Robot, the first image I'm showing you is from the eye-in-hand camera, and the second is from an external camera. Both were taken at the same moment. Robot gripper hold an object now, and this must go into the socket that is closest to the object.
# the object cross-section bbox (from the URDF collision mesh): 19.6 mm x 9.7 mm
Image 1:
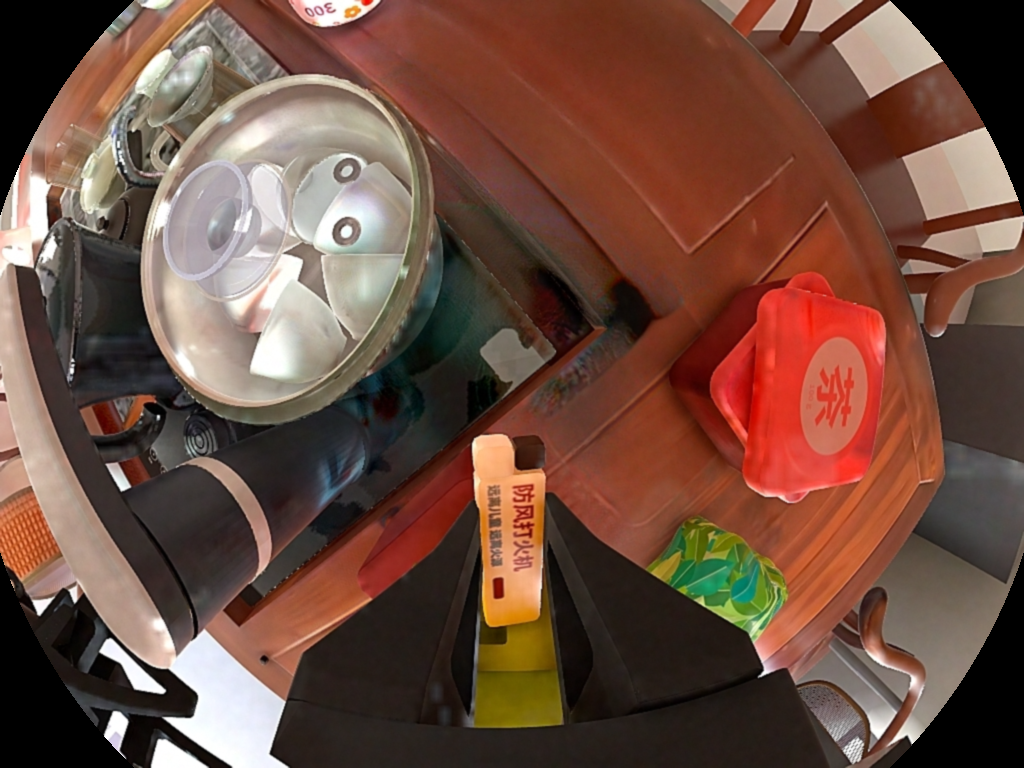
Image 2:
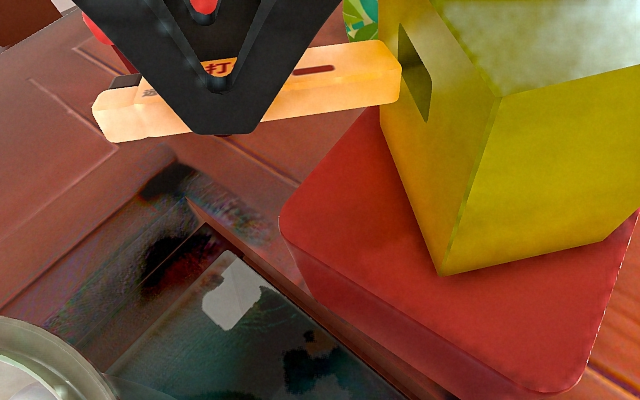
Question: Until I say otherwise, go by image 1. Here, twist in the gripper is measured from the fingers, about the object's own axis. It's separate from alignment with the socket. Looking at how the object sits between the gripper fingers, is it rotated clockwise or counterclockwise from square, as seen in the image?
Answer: Counterclockwise
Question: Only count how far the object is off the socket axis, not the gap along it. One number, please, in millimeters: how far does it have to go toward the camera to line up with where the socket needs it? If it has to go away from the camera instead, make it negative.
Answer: +7.2 mm
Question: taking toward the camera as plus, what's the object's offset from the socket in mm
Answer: -7.2 mm
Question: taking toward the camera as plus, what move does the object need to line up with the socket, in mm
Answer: +7.2 mm
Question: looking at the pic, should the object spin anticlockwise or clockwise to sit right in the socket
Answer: clockwise
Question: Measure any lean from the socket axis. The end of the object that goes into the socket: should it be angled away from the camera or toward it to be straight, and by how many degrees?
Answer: Toward the camera, 7.2°
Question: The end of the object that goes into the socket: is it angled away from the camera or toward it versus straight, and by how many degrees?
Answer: Away from the camera, 7.2°
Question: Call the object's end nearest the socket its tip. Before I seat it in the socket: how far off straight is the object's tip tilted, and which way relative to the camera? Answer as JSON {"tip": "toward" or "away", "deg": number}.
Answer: {"tip": "away", "deg": 7.2}
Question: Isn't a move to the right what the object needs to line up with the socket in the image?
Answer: No
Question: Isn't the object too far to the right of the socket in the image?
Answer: Yes
